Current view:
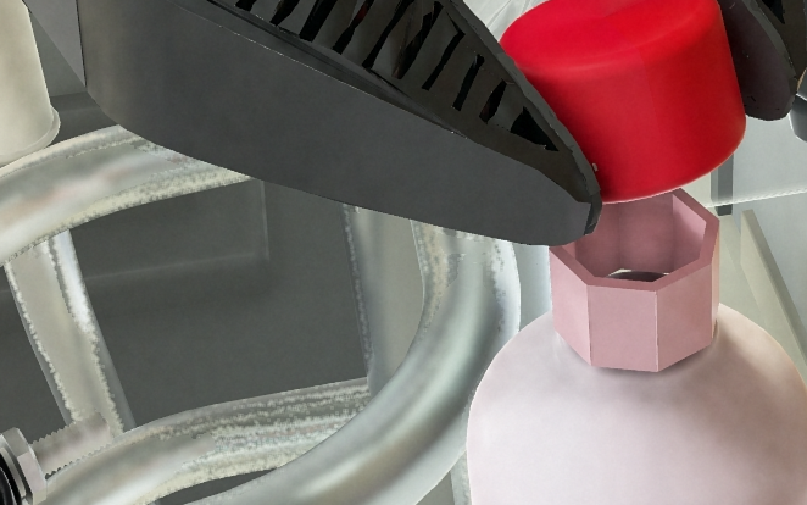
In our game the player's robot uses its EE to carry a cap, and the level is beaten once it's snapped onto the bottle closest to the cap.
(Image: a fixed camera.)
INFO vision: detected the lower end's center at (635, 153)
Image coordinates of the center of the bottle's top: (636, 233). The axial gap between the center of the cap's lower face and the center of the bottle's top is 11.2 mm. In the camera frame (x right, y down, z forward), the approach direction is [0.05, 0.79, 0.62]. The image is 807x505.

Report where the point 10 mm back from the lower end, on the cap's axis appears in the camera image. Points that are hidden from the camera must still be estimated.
(615, 66)

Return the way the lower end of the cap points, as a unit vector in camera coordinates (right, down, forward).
[0.22, 0.88, 0.42]

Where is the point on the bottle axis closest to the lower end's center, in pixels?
(632, 152)

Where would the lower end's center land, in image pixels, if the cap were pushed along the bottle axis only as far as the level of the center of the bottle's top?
(638, 234)

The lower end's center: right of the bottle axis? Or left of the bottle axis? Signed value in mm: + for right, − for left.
0.3

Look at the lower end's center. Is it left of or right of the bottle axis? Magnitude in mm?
0.3 mm right

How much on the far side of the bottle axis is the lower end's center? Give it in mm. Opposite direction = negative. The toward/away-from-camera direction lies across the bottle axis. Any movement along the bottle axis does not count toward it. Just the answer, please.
-0.2

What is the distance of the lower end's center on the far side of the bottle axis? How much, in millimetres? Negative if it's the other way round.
-0.2

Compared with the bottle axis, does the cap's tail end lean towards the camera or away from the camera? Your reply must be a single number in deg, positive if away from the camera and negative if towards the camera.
12

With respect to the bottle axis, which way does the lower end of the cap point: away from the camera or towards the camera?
Towards

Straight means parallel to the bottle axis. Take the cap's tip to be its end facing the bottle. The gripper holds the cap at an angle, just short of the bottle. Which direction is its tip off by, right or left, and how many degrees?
Right, 10 degrees

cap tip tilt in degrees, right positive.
10
